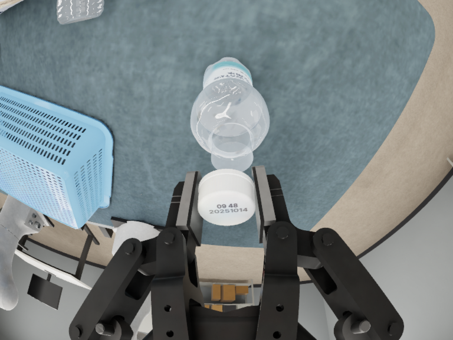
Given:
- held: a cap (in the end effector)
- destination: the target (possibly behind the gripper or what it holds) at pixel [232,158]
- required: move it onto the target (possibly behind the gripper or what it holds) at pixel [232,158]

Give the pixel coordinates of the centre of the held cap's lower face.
(226, 189)

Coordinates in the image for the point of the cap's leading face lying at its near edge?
(225, 168)

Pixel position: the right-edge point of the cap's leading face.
(254, 188)

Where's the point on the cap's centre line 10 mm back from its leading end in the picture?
(226, 203)

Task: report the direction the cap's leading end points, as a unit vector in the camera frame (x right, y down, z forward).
[0.00, -0.67, 0.74]

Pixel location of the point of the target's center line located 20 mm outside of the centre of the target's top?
(233, 184)

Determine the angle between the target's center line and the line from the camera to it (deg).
40°

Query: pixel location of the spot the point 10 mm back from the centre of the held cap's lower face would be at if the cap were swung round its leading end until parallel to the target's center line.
(226, 204)

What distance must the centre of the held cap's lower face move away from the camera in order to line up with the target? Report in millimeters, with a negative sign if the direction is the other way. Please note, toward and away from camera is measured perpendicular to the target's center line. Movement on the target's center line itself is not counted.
-7

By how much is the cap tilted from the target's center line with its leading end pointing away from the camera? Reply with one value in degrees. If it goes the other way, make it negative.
2

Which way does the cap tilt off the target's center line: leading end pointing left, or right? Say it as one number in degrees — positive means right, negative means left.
1

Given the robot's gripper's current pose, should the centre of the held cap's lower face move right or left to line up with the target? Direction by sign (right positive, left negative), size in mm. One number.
4

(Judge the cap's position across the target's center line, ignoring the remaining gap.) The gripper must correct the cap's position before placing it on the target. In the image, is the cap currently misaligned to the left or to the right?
To the left

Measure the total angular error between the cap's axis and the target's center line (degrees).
2°
